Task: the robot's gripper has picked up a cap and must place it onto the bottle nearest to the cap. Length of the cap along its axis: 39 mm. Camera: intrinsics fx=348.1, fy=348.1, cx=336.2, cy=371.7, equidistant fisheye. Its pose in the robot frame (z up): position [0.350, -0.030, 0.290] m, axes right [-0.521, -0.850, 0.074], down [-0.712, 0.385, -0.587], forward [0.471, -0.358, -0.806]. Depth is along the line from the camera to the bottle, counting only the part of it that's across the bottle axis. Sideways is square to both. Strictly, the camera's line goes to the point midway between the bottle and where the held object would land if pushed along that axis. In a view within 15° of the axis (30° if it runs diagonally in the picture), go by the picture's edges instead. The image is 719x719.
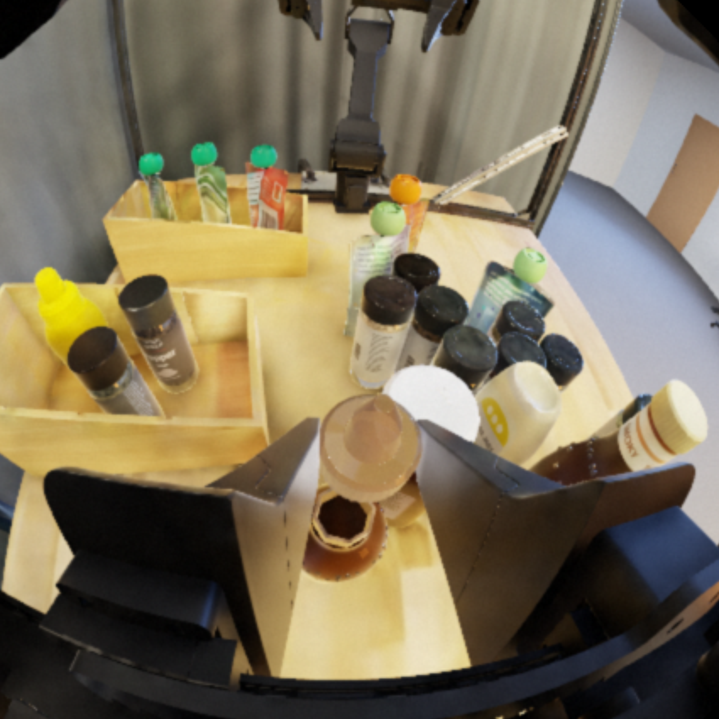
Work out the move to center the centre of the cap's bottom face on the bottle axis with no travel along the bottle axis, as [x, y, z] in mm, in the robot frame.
[-7.6, 9.1, 0.0]
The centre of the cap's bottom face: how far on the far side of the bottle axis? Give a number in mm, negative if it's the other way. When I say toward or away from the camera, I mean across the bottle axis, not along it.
11.8
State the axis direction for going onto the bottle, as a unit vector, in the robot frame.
[0.00, 0.00, -1.00]
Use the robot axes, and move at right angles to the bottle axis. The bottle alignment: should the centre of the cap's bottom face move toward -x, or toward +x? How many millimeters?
-x, 7.6 mm
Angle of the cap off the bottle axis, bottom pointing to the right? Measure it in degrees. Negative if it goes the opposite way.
1
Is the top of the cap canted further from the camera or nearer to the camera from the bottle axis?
nearer
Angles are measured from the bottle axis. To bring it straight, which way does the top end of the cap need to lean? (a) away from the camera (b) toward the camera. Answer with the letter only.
a
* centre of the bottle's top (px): (344, 512)
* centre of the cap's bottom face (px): (365, 457)
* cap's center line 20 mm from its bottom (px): (373, 434)
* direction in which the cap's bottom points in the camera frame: [-0.03, 0.53, 0.85]
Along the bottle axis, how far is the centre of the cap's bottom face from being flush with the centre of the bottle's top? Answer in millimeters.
Unclear when looking along the axis: probably 20 to 35 mm. A look from the side would settle it.
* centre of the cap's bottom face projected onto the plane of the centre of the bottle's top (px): (353, 485)
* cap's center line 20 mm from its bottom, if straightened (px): (375, 429)
